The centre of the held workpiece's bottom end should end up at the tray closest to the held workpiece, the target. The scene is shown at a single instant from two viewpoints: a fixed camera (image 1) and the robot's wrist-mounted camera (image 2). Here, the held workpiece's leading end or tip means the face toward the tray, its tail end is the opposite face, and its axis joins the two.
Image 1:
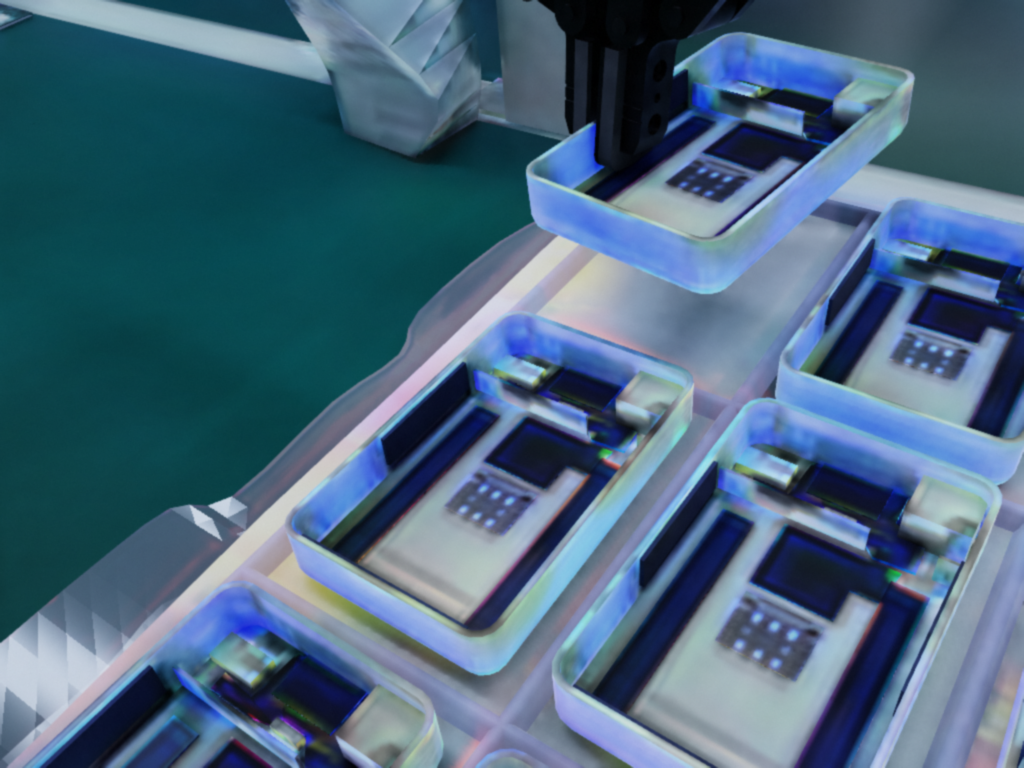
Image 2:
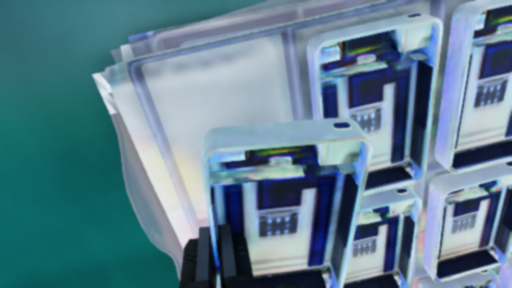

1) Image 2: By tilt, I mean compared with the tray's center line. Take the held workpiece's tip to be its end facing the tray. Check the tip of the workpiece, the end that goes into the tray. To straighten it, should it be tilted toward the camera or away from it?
Away from it

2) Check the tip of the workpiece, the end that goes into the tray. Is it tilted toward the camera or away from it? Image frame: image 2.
Toward the camera

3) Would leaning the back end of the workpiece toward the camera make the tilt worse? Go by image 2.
No

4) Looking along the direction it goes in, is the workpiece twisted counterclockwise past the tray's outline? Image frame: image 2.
No.

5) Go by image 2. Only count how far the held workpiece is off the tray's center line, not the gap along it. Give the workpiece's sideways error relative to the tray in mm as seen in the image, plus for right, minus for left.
+14.2 mm

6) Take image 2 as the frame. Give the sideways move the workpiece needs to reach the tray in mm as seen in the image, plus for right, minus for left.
-14.2 mm

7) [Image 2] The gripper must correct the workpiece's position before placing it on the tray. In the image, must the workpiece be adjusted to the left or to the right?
To the left

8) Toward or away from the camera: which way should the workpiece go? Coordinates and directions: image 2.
Toward the camera

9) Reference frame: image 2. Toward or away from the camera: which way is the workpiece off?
Away from the camera

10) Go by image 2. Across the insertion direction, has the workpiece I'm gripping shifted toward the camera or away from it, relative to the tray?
It has shifted away from the camera.
